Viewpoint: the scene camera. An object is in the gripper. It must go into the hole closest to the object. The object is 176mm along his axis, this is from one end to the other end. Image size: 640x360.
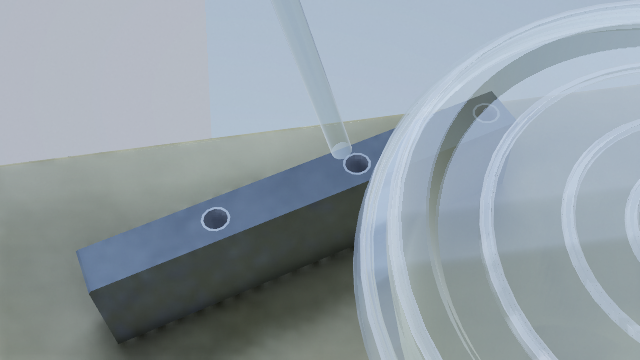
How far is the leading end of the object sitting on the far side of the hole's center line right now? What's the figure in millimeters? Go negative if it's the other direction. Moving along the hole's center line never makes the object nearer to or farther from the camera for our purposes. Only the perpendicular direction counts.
1.8

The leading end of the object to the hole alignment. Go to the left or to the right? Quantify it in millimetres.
Right, 4.3 mm

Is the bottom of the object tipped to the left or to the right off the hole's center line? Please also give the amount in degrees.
Right, 11°

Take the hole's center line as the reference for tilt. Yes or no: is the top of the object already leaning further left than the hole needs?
yes

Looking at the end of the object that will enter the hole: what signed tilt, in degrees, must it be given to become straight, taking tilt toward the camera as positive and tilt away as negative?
5°

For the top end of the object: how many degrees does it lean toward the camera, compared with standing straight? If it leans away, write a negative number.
+5°

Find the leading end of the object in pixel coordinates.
(341, 150)

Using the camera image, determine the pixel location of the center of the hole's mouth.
(356, 163)

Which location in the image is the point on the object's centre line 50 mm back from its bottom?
(296, 29)

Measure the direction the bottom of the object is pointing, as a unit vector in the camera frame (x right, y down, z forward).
[0.23, 0.53, 0.82]

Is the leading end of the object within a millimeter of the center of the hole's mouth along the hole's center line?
No

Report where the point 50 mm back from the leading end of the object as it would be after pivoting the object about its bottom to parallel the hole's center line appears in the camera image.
(337, 12)

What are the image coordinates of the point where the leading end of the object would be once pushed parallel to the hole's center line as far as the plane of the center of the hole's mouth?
(341, 159)

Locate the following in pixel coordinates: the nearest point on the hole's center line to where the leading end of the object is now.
(356, 155)

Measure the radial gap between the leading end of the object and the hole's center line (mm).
4.6 mm
